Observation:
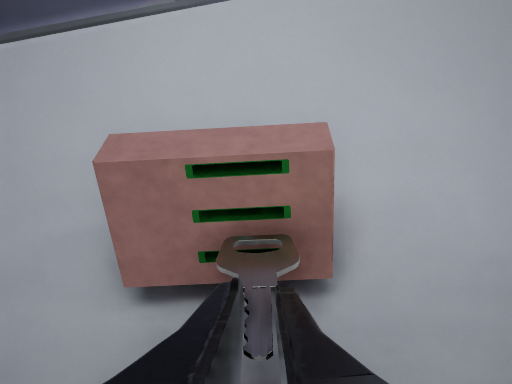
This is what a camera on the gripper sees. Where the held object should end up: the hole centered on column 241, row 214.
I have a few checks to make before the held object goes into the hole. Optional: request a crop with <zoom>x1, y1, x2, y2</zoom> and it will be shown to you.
<zoom>110, 154, 340, 384</zoom>
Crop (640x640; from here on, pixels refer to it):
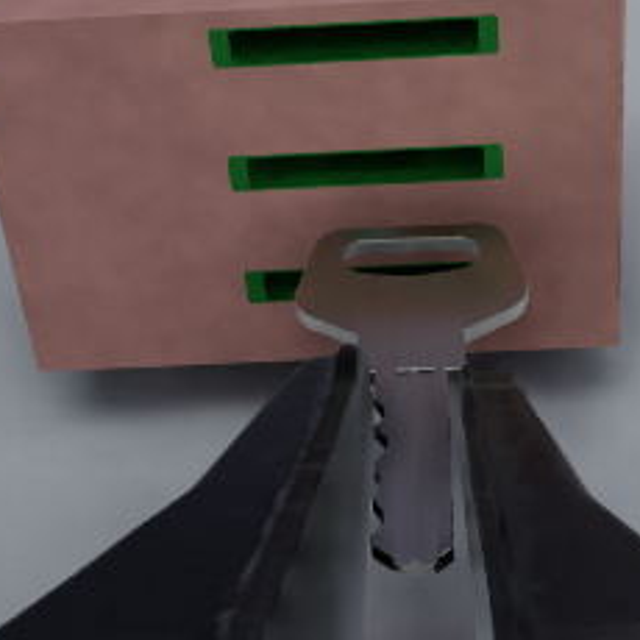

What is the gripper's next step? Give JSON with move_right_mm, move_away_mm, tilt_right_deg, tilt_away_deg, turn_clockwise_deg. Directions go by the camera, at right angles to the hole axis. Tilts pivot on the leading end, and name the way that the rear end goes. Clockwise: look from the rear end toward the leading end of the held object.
{"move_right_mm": -5.5, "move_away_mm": -5.4, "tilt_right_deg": 0, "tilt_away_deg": 0, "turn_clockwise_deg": -1}

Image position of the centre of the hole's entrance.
x=365, y=167

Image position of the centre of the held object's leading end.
x=410, y=231

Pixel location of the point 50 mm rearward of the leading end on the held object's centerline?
x=410, y=567

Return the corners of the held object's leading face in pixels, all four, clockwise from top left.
x=321, y=228, x=499, y=221, x=500, y=234, x=323, y=242

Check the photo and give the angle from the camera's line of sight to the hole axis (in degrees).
33 degrees

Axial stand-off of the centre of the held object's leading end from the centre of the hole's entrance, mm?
5 mm

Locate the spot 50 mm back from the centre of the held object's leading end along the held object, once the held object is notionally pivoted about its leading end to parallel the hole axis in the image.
x=408, y=569

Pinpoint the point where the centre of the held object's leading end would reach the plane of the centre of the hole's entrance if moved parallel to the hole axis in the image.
x=411, y=207

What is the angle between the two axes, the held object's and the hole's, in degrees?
0 degrees
